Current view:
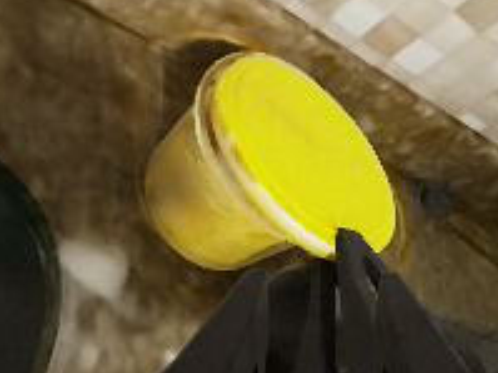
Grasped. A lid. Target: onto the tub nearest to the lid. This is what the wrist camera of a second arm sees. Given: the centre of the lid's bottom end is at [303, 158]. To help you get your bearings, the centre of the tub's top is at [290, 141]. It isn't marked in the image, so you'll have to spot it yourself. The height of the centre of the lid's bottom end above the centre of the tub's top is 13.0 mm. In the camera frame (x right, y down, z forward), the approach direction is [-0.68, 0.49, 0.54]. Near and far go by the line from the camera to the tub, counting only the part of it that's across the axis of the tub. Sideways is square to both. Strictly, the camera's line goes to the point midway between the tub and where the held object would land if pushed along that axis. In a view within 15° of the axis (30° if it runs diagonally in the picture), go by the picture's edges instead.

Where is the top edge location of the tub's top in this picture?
[228, 53]
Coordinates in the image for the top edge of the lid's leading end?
[231, 66]
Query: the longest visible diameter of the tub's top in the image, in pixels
215
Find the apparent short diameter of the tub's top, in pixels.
138
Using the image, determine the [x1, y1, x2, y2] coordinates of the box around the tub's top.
[197, 50, 366, 243]
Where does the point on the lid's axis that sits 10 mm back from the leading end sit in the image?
[317, 147]
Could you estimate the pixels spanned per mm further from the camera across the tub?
1.2
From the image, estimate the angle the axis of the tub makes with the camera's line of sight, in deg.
51
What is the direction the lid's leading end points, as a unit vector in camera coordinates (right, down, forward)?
[-0.71, 0.59, 0.39]
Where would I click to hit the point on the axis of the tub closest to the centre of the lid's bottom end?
[306, 129]
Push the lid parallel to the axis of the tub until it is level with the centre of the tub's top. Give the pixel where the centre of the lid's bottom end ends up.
[287, 169]
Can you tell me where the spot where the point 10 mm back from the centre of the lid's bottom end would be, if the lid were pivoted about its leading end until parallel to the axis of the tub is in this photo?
[317, 149]
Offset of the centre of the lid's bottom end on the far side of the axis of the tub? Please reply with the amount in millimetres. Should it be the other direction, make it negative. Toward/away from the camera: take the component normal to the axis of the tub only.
-15
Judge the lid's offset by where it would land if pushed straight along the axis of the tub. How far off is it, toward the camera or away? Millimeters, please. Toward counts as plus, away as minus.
+15 mm
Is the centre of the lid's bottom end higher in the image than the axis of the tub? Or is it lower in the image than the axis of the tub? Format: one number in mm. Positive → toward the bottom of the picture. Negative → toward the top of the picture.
11
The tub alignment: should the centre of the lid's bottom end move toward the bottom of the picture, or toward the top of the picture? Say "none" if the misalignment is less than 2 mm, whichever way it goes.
up
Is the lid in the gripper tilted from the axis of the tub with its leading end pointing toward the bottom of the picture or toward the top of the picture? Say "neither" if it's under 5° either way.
neither
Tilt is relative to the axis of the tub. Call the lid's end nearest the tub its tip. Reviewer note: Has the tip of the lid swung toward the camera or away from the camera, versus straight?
The tip has swung 10° toward the camera.
